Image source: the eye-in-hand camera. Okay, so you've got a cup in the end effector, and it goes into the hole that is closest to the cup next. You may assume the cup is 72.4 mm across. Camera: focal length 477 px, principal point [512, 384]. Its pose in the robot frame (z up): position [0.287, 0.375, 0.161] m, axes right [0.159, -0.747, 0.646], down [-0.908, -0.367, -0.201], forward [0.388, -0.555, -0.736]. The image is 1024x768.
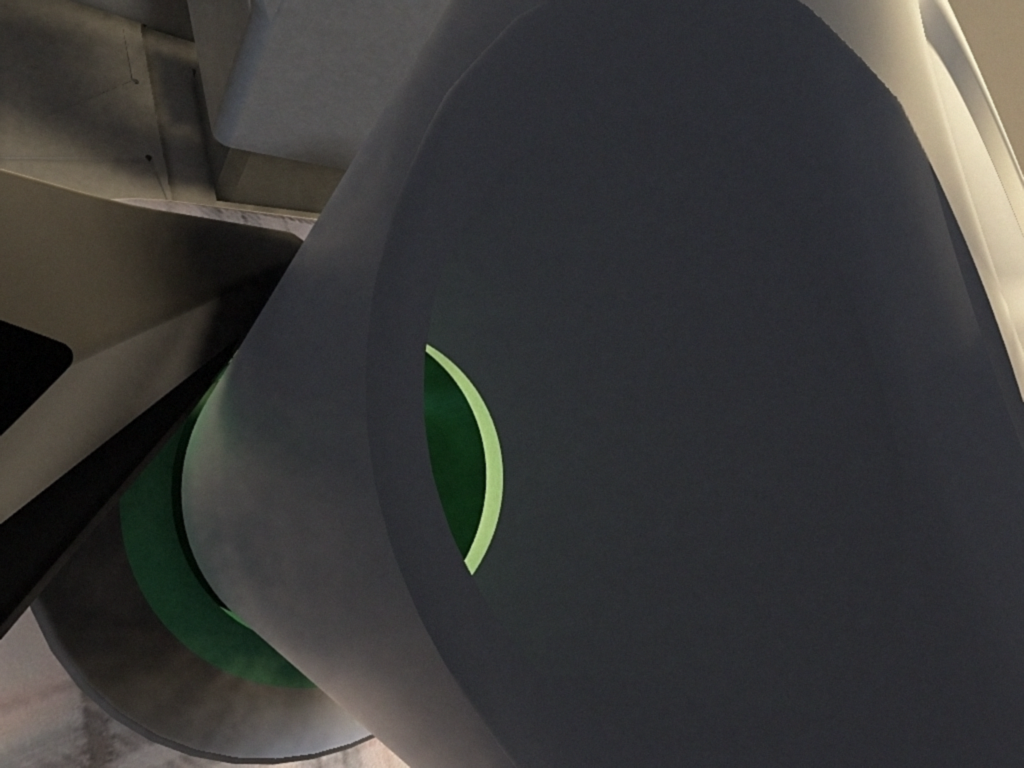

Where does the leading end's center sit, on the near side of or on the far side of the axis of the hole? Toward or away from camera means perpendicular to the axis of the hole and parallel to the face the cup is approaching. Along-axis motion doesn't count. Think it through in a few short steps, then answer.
Leading end at [376, 471], hole at [362, 471]
Gap along the axis ≈ 9.5 mm
Pushed straight in, it lands at [359, 474]
Its miss has a component of 3.0 px to the near side
Scale that way ≈ 4.03 px/mm
Offset = 3.0 / 4.03 = 0.7 mm
So: near side

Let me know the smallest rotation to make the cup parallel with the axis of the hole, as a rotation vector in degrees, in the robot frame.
[4, 0, 0]

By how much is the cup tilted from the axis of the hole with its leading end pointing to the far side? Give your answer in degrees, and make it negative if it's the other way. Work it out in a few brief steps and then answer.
Leading end at [376, 471]
50 mm back along its center line: [505, 444]
If it were straight, that would be at [524, 449]
The difference has a component of 17.2 px to the near side
At about 5.15 px/mm, that's 17.2 / 5.15 = 3.3 mm
Its back end leans asin(3.3 / 50) = 4° that way, so its leading end points to the far side
So: +4

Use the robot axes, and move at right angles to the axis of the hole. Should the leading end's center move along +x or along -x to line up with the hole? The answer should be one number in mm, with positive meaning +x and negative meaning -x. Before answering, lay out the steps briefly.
Move toward the bottom of the picture ≈ -0.5 mm, along [-0.92, -0.40, 0.00]
Move to the far side ≈ 0.8 mm, along [0.40, -0.92, 0.00]
x: -0.5 × -0.92 + 0.8 × 0.4 = 0.8 mm
So: +0.8

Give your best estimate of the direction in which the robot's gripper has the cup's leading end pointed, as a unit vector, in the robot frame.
[0.00, -0.07, -1.00]

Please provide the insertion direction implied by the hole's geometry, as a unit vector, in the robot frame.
[0.00, 0.00, -1.00]

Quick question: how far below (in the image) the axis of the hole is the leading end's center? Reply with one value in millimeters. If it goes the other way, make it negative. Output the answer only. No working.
+0.5

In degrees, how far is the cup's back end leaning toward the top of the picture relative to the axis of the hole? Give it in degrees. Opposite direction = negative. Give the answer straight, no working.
+1
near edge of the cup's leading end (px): [181, 502]
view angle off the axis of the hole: 23 deg
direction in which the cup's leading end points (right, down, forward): [-0.59, 0.22, 0.78]
